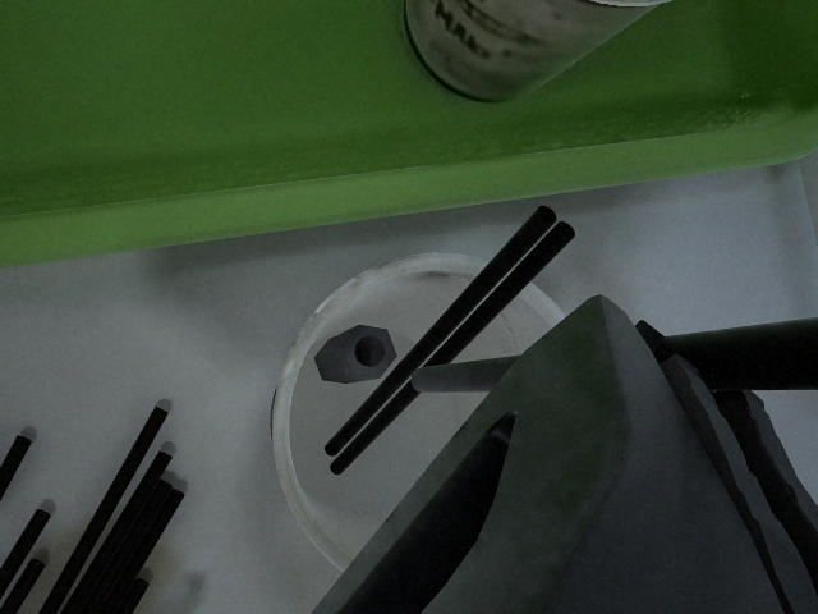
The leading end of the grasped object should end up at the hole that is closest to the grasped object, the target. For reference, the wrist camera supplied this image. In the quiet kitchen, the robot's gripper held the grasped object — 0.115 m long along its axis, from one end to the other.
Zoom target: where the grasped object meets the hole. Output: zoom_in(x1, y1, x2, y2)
zoom_in(310, 270, 520, 480)
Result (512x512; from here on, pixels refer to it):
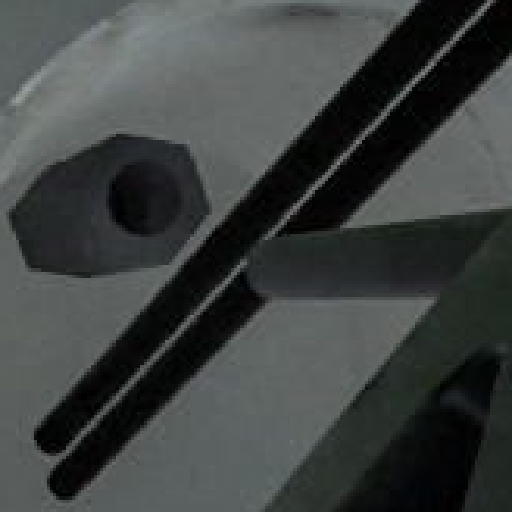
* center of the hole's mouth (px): (145, 198)
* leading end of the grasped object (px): (274, 268)
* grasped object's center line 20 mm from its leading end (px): (355, 263)
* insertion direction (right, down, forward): [-0.25, 0.12, 0.96]

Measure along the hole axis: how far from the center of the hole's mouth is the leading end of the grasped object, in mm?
Hard to tell when looking along the axis: roughly 44 to 65 mm. A look from the side would settle it.
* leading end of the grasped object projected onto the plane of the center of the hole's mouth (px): (110, 288)

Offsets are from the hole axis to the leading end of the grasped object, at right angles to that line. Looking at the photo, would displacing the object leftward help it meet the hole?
No

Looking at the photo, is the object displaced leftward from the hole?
Yes

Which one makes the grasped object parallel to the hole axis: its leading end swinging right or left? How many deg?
1 deg left

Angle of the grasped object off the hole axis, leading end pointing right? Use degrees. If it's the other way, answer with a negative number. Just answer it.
+1

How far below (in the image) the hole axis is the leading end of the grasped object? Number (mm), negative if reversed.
+8.8

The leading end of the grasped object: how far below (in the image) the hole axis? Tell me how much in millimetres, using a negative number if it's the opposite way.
+8.8
